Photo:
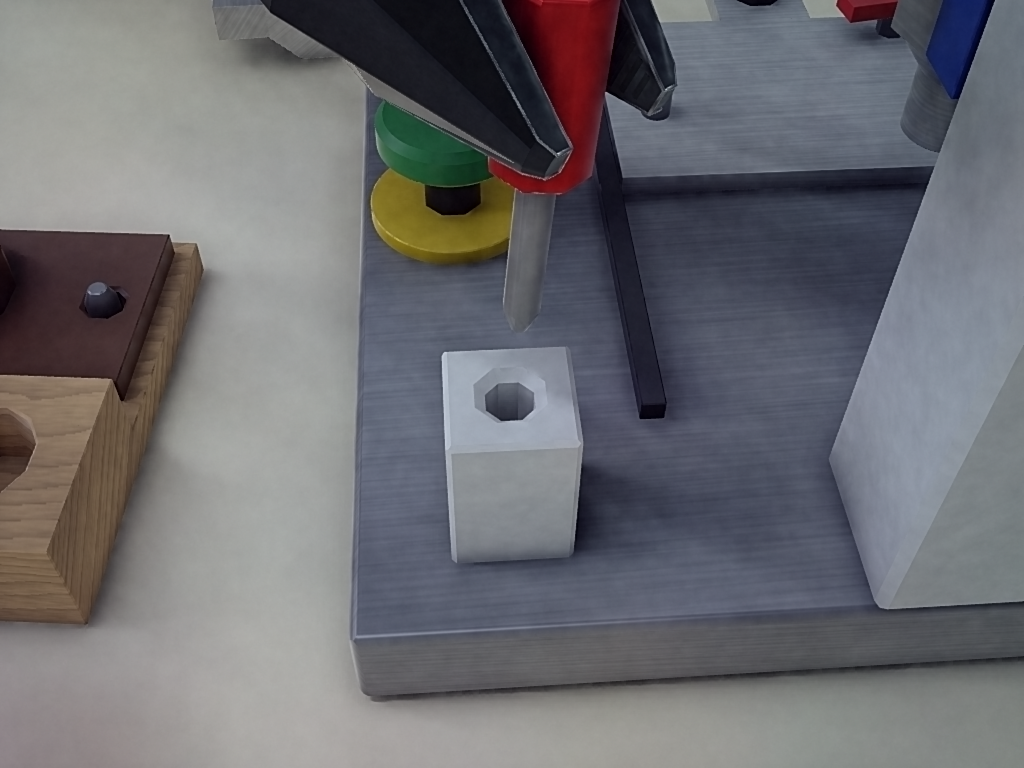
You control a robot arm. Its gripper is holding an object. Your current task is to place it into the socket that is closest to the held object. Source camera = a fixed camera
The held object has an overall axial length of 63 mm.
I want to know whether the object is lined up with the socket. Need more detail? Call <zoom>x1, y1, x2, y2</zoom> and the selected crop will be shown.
<zoom>370, 150, 700, 480</zoom>
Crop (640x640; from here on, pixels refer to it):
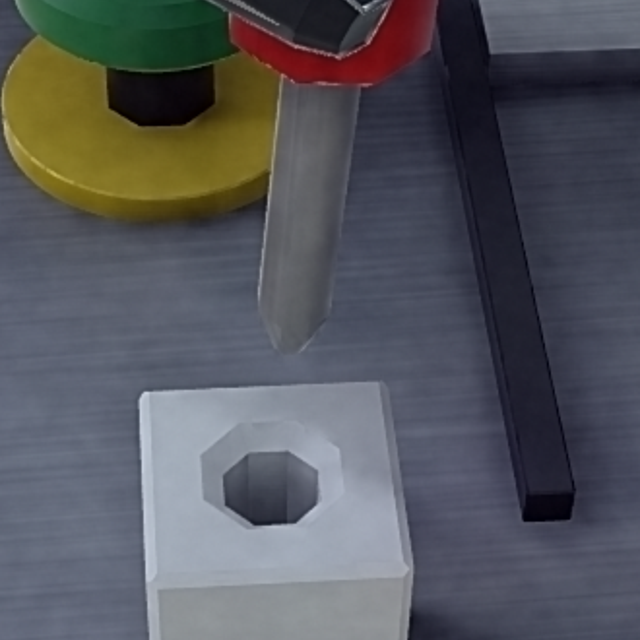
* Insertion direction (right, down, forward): [-0.01, 0.66, 0.75]
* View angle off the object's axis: 47°
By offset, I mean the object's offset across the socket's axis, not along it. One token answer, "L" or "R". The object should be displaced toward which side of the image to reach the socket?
L
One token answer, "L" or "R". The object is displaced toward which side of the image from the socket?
R
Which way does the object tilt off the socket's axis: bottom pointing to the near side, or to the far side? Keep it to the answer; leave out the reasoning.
Near side
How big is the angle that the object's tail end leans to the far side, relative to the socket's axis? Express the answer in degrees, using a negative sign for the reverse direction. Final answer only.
+2
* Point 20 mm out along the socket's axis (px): (274, 320)
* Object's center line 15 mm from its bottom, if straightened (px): (290, 218)
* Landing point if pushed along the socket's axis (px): (286, 467)
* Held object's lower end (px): (288, 346)
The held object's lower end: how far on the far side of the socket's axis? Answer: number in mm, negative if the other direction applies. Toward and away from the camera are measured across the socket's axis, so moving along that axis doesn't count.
+0.8
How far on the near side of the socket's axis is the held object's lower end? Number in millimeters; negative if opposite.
-0.8
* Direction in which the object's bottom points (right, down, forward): [-0.08, 0.69, 0.72]
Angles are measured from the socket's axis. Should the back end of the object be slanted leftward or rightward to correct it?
It should be slanted leftward.
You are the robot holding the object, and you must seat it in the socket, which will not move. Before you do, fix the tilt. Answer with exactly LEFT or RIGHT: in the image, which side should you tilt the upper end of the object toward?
LEFT
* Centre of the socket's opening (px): (272, 473)
